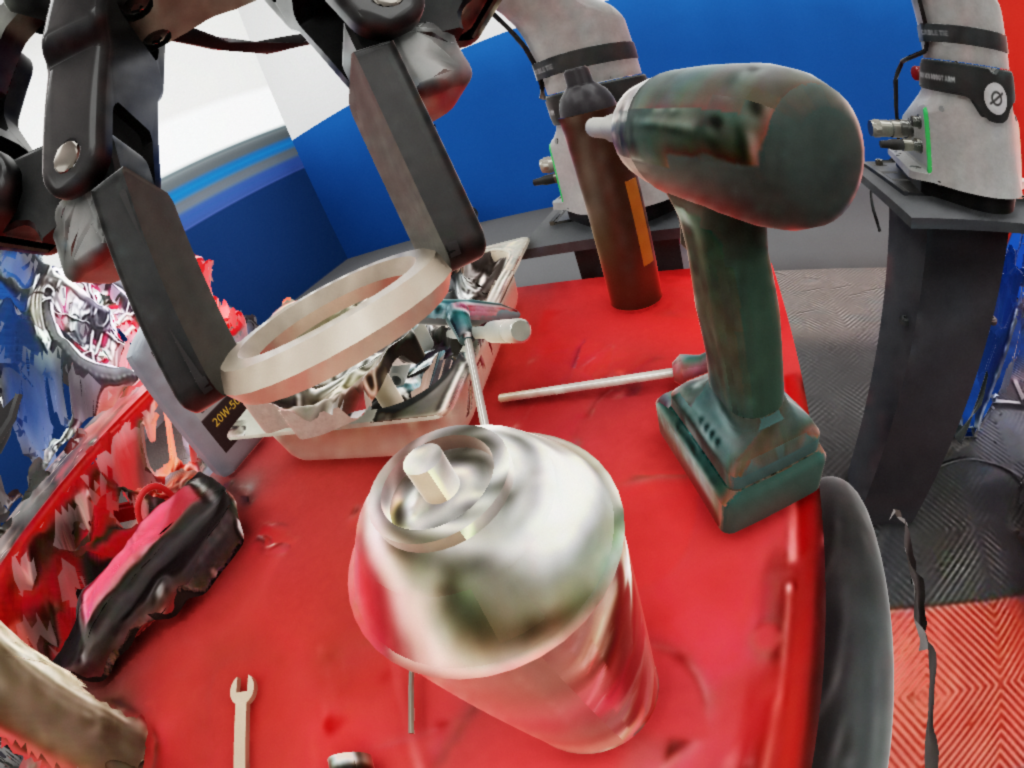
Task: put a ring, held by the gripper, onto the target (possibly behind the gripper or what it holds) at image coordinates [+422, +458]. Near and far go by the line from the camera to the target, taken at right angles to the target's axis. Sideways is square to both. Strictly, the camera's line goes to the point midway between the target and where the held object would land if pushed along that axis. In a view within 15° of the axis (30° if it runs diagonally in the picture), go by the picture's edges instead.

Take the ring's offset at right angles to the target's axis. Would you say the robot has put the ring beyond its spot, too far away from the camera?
Yes
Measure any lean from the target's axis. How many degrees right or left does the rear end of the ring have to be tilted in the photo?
2° left.
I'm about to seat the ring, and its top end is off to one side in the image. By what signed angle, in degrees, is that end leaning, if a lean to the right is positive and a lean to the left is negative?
2°
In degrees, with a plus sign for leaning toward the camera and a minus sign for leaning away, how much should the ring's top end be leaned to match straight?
+4°
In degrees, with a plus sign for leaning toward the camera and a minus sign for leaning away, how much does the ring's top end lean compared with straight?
-4°
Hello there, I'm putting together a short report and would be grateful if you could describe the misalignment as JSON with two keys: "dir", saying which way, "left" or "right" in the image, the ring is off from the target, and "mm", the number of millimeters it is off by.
{"dir": "left", "mm": 0.9}
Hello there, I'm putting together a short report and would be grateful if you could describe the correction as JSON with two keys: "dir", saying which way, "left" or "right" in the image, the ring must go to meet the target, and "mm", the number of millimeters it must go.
{"dir": "right", "mm": 0.9}
